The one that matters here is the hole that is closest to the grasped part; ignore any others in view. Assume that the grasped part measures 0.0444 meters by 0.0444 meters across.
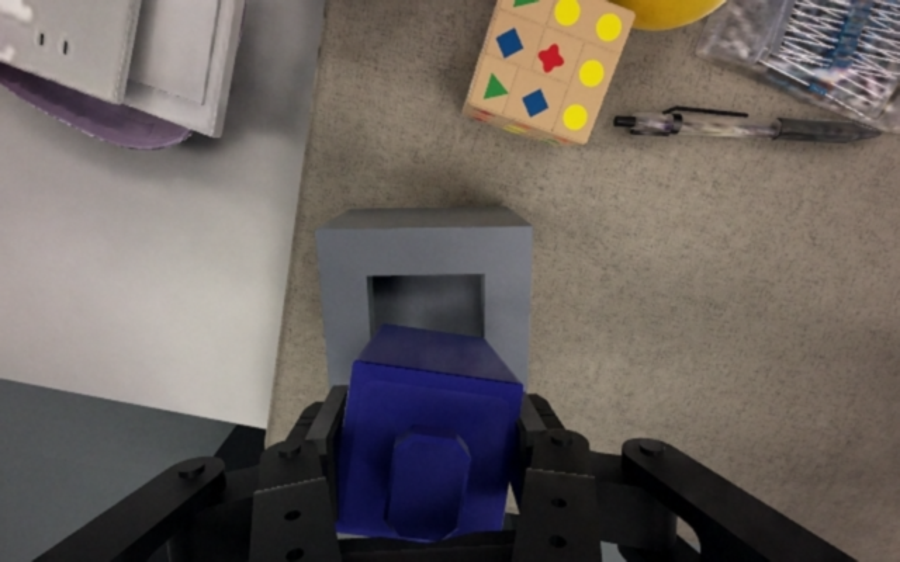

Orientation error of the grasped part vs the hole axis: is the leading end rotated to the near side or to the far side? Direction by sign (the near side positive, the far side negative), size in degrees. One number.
-14
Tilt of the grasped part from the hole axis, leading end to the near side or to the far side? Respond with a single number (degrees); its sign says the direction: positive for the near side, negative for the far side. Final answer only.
-14
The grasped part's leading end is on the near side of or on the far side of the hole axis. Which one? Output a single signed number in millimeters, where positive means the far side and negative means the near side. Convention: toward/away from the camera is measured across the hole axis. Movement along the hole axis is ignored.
19.6
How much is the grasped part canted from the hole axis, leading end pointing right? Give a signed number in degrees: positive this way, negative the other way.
-1
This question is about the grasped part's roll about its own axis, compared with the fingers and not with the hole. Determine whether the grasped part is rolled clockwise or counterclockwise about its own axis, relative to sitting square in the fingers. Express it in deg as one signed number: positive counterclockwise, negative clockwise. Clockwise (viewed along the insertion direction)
-10
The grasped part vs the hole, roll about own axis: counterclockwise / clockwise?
clockwise
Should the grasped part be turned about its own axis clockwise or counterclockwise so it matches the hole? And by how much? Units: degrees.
counterclockwise, 10°
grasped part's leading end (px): (426, 382)
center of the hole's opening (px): (427, 330)
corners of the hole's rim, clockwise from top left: (365, 275), (485, 273), (484, 381), (372, 383)
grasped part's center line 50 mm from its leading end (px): (426, 421)
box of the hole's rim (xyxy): [365, 273, 485, 383]
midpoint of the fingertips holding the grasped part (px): (427, 417)
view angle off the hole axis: 21°
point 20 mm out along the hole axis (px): (426, 349)
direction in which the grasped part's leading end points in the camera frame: [-0.05, -0.03, 1.00]
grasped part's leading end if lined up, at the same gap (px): (426, 338)
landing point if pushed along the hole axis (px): (426, 372)
